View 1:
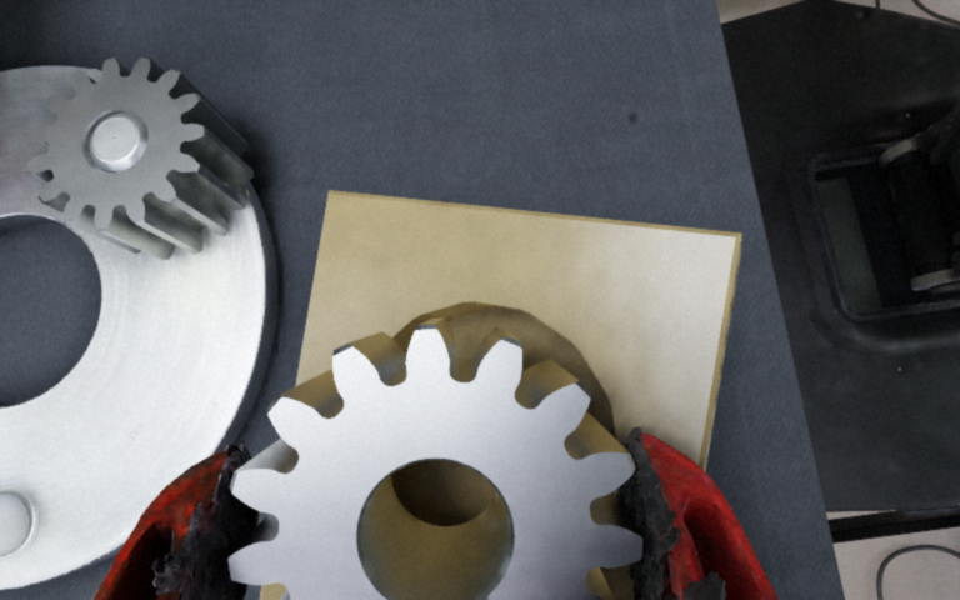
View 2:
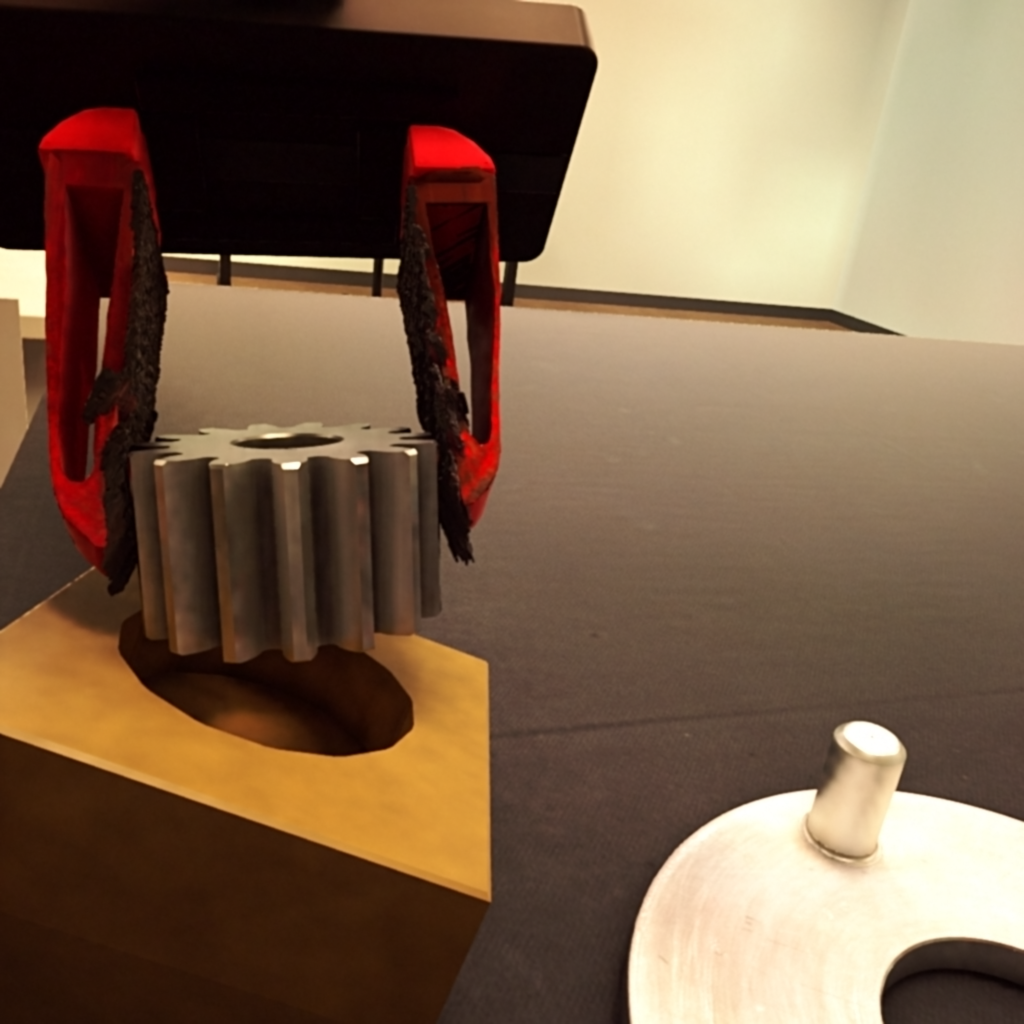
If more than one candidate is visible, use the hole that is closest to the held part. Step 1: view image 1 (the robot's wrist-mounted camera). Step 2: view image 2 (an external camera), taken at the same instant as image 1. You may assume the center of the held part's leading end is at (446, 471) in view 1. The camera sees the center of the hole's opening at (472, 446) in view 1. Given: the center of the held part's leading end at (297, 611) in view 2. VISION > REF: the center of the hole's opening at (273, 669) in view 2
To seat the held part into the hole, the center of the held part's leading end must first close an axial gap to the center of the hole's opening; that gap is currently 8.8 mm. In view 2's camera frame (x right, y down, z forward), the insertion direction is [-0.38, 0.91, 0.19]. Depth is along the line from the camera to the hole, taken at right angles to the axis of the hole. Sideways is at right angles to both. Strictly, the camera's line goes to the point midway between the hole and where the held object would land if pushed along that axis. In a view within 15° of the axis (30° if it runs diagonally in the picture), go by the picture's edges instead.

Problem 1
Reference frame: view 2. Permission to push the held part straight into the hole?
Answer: Not yet. Swing the held part's tail end 22.5° to the right, pivoting on its leading end. Move the held part 2.2 mm toward the viewer. Then push it straight in.
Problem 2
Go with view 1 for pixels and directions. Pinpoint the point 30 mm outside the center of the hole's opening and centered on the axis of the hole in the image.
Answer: (368, 485)
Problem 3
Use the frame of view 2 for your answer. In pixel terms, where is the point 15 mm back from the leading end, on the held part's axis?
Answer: (291, 511)
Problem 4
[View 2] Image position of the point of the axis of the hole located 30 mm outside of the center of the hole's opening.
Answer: (344, 482)
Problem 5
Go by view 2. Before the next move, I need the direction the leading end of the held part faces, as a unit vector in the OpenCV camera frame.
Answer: [0.01, 0.98, 0.21]
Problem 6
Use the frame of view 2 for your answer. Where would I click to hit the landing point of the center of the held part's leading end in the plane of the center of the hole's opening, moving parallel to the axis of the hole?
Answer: (277, 664)
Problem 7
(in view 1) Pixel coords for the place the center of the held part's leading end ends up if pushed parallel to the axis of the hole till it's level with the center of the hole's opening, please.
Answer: (470, 460)
